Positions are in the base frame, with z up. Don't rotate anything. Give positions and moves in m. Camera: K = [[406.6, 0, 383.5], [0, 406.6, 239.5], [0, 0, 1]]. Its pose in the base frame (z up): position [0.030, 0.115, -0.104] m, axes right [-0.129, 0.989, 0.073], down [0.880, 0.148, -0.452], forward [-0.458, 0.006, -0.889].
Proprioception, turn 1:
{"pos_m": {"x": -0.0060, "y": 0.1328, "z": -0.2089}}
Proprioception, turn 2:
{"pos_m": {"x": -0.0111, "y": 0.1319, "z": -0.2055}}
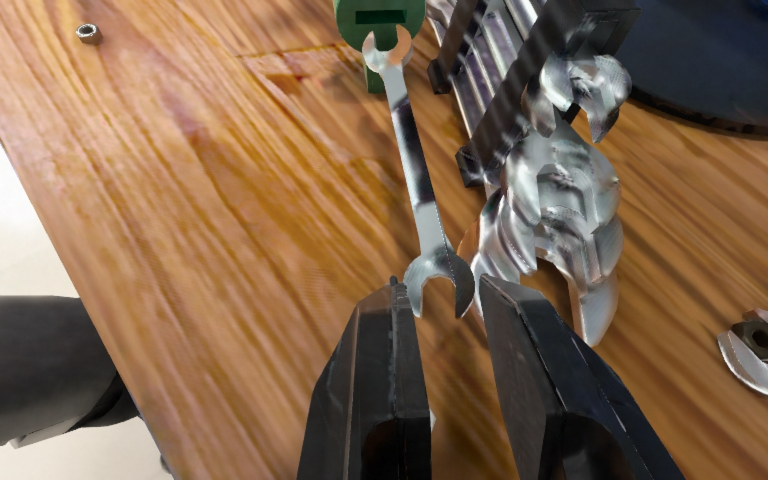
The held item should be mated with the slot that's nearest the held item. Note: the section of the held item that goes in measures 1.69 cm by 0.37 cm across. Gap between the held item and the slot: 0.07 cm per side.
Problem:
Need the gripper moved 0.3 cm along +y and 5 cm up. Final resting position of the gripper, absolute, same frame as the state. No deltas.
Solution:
{"x": -0.0111, "y": 0.1349, "z": -0.1555}
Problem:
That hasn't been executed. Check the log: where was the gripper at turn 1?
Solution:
{"x": -0.0060, "y": 0.1328, "z": -0.2089}
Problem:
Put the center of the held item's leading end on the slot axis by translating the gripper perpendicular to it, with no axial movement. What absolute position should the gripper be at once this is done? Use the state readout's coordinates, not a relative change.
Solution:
{"x": -0.0111, "y": 0.1320, "z": -0.2056}
